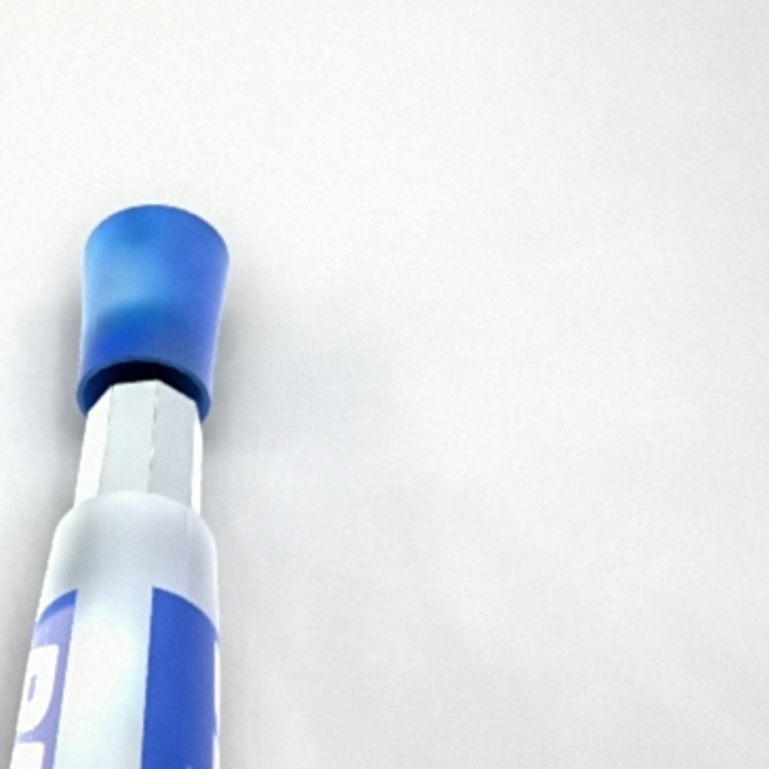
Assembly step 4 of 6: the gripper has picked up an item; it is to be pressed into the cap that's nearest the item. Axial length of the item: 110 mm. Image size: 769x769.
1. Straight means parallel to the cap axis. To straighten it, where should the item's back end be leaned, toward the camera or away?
It should be leaned away from the camera.

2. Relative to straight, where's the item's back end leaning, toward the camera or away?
It's leaning toward the camera.

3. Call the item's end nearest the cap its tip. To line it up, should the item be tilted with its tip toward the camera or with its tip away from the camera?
Tilt it 12° with its tip toward the camera.

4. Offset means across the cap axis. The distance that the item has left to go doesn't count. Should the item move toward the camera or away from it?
away

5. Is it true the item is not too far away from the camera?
Yes
